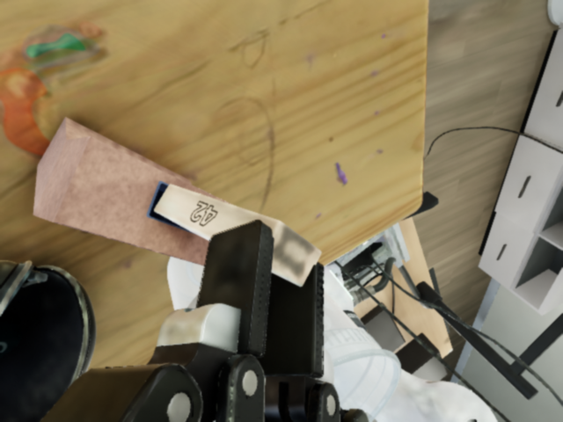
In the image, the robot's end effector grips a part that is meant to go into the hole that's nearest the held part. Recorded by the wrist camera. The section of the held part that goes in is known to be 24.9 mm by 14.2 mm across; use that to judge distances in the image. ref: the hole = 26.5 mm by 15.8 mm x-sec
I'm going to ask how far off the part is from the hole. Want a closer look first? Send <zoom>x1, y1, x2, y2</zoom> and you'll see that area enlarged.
<zoom>100, 80, 390, 370</zoom>
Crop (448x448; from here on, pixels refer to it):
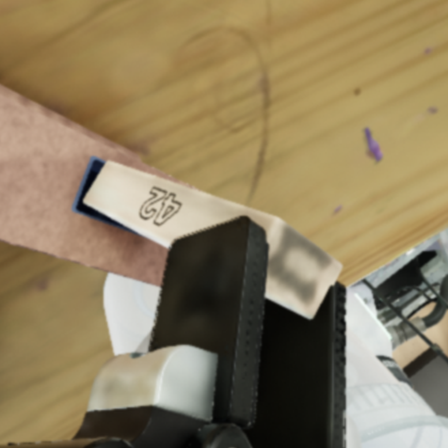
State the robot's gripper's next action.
Swing the part's back end 7° toward the top of the picture and 3° to the far side, pivoting on its leading end. Twist it 8° counterclockwise, as seen from its back end. Then push it straight in.
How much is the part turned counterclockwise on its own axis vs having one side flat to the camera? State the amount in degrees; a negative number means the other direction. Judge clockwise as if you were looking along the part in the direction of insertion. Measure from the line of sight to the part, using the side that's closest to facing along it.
-7
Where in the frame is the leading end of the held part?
(127, 199)
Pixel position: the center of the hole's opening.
(122, 199)
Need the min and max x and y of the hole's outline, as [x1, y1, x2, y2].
[74, 158, 164, 236]
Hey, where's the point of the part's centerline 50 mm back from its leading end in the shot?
(226, 242)
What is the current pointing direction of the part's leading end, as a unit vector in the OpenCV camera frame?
[-0.67, -0.20, 0.72]
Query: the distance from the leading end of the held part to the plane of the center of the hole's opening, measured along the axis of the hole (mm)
2 mm
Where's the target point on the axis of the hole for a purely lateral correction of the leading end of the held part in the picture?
(126, 200)
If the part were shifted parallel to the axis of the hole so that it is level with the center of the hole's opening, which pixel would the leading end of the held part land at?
(123, 199)
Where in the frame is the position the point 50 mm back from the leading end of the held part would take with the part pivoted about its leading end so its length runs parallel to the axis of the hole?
(240, 217)
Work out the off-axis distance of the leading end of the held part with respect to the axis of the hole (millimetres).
0 mm
